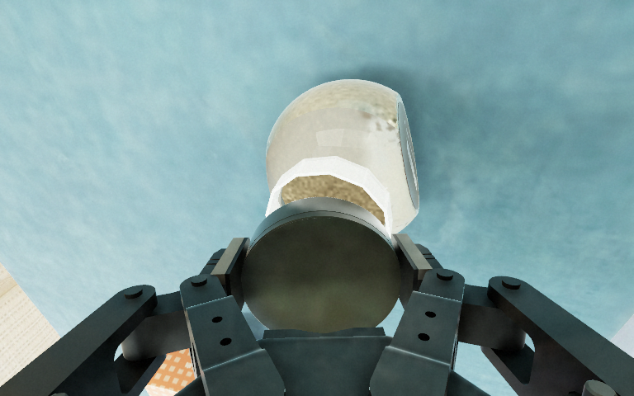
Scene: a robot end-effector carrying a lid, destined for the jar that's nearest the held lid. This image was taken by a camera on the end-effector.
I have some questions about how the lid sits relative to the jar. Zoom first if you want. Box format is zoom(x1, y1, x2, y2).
zoom(200, 150, 430, 380)
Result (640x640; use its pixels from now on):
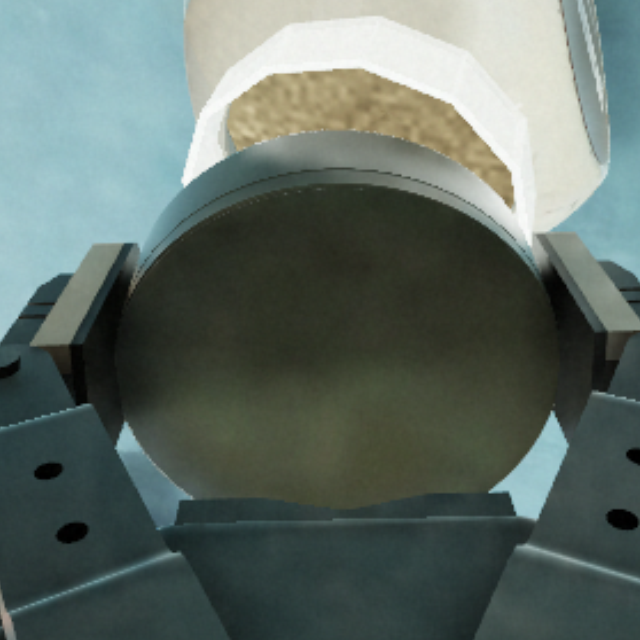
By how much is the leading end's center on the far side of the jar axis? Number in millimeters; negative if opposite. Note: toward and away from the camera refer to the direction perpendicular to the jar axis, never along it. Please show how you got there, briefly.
Leading end at [335, 311], jar at [350, 212]
Gap along the axis ≈ 11.3 mm
Pushed straight on, it lands at [351, 263]
Its miss has a component of 48.2 px to the far side
Scale that way ≈ 4.39 px/mm
Offset = 48.2 / 4.39 = 11.0 mm
Answer: 11.0
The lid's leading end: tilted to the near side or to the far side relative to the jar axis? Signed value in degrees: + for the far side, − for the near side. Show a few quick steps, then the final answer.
Leading end at [335, 311]
10 mm back along its center line: [337, 350]
If it were straight, that would be at [320, 357]
The difference has a component of 9.5 px to the near side
At about 4.34 px/mm, that's 9.5 / 4.34 = 2.2 mm
Its rear end leans asin(2.2 / 10) = 13° that way, so its leading end points to the far side
Answer: 13
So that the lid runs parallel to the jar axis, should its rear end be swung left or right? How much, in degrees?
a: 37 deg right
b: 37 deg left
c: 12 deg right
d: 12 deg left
d
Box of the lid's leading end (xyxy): [133, 129, 537, 461]
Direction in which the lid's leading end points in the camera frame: [-0.01, -0.43, 0.90]
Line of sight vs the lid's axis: 36 deg
